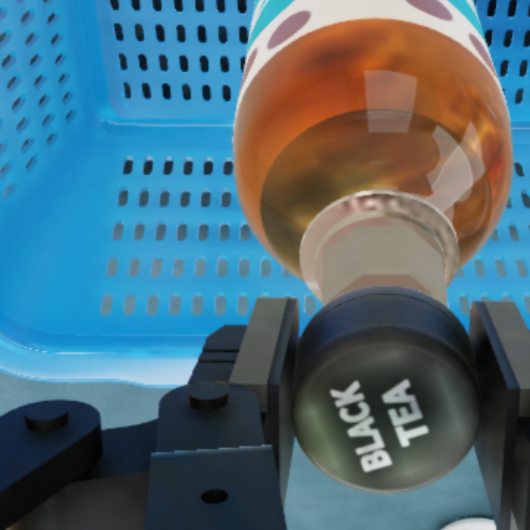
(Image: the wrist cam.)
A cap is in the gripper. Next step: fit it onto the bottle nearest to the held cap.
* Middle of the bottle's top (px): (383, 316)
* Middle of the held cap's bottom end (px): (384, 366)
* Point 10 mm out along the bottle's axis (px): (385, 354)
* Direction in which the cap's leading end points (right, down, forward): [0.02, -0.38, 0.93]
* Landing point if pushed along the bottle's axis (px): (379, 294)
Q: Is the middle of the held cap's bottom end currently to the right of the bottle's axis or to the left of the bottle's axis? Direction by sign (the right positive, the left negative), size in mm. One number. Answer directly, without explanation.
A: -0.3
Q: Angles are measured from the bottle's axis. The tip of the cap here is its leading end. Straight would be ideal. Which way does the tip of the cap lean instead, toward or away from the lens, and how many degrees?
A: Away from the lens, 15°
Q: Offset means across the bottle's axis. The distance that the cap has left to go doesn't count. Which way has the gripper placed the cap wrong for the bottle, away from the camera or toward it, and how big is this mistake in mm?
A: Toward the camera, 5.5 mm.
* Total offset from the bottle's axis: 5.5 mm
